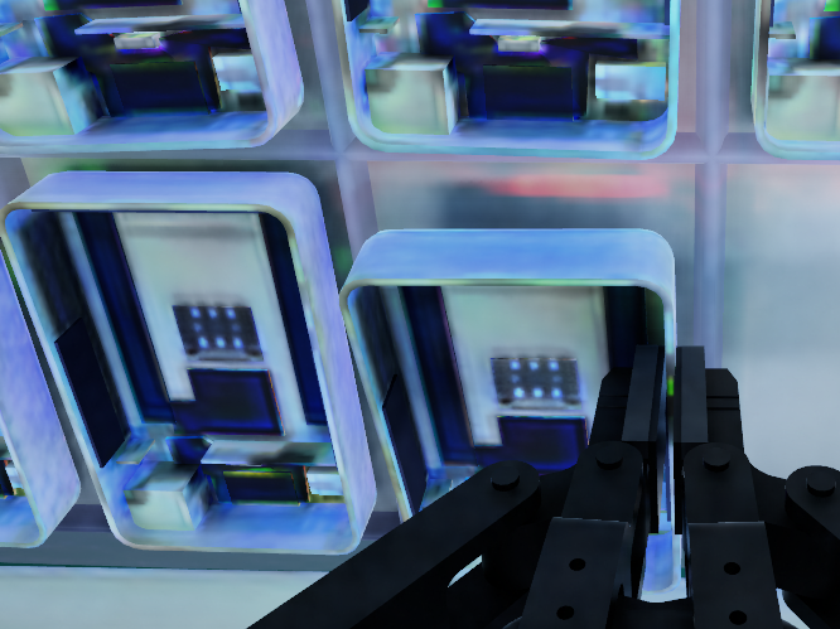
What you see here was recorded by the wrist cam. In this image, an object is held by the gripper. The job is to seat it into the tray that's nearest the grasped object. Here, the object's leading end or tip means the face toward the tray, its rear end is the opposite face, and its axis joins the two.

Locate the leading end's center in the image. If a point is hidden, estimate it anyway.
(540, 396)

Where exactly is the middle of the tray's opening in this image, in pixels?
(541, 372)

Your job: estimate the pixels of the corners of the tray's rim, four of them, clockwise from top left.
(347, 159), (706, 163), (699, 545), (412, 536)

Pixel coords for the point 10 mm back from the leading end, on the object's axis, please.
(534, 428)

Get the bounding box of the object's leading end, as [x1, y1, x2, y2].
[363, 224, 679, 530]

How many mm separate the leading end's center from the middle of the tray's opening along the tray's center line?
8.6 mm

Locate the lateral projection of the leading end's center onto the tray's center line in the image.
(536, 394)

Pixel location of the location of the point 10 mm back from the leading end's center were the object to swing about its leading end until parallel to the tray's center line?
(534, 424)

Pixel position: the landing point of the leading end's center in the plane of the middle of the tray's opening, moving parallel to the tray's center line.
(545, 374)

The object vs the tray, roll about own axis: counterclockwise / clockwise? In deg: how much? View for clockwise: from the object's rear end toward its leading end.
1° counterclockwise

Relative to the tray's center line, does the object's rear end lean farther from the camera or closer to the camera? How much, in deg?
7° farther

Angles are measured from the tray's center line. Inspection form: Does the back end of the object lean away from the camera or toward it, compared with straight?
The back end leans 7° away from the camera.

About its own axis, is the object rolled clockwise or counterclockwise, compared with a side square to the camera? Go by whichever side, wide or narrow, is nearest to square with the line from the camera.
counterclockwise

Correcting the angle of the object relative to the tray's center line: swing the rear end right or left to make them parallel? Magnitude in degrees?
2° left

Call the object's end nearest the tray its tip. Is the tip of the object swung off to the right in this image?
No.

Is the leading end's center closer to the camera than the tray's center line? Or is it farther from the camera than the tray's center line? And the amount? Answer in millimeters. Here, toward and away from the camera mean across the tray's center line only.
0.3 mm farther

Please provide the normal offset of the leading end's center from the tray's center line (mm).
1.2
